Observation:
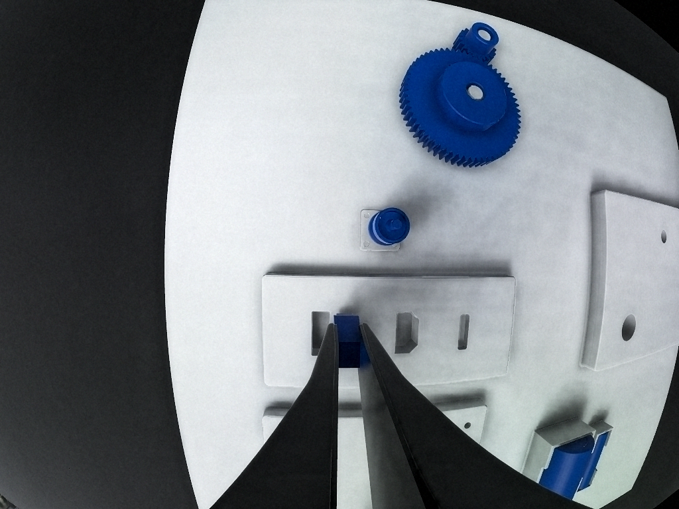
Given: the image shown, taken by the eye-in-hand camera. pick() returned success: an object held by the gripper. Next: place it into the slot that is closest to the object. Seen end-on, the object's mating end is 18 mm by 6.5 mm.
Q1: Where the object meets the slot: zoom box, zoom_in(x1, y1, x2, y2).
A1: zoom_in(290, 280, 390, 380)
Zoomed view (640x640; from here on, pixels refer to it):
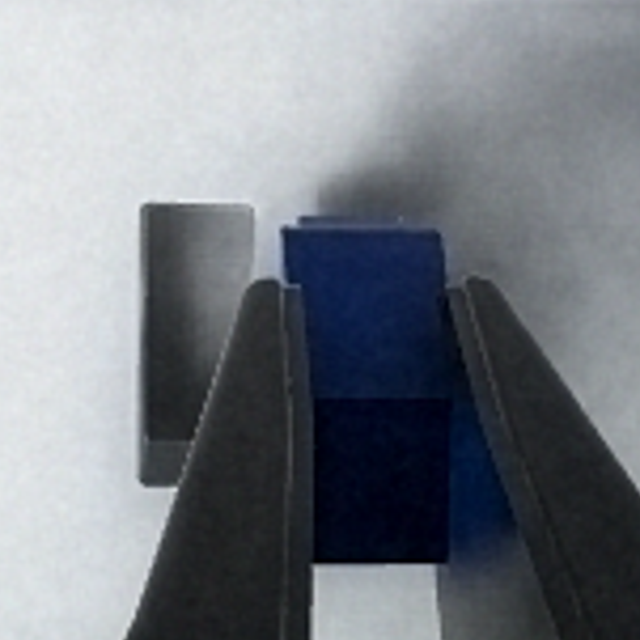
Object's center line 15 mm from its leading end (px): [361, 419]

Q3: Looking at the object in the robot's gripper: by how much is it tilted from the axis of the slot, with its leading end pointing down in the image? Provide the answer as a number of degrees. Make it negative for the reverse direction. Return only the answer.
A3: -1.1
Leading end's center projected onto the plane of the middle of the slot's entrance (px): [343, 343]

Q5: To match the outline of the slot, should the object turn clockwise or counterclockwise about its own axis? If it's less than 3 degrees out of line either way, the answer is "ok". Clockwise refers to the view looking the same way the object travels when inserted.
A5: ok
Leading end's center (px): [345, 349]
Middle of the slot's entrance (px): [196, 347]
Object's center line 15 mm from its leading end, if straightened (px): [360, 414]

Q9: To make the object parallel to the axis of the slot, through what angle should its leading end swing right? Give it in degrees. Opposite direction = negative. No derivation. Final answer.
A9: +0.2

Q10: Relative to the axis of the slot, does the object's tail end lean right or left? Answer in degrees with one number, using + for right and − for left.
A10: +0.2
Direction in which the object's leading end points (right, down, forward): [-0.05, -0.03, 1.00]
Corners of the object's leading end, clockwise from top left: [298, 214], [398, 215], [390, 478], [292, 478]
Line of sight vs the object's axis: 16.4 degrees
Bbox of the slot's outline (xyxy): [138, 201, 256, 487]
